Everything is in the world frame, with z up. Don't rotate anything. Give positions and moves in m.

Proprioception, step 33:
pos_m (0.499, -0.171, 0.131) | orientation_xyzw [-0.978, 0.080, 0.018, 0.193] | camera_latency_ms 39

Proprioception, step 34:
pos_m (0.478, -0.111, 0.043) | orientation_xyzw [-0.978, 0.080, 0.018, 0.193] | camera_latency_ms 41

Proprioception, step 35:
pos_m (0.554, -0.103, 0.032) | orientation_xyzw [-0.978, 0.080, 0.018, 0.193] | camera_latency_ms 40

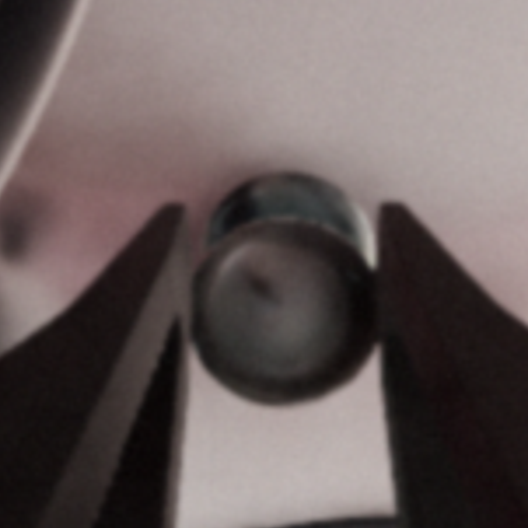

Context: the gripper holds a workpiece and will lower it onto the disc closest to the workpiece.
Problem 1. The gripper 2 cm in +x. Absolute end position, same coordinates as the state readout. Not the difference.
(0.574, -0.103, 0.032)
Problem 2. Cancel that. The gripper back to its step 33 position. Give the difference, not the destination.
(-0.055, -0.068, 0.099)
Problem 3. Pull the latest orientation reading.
[-0.978, 0.080, 0.018, 0.193]
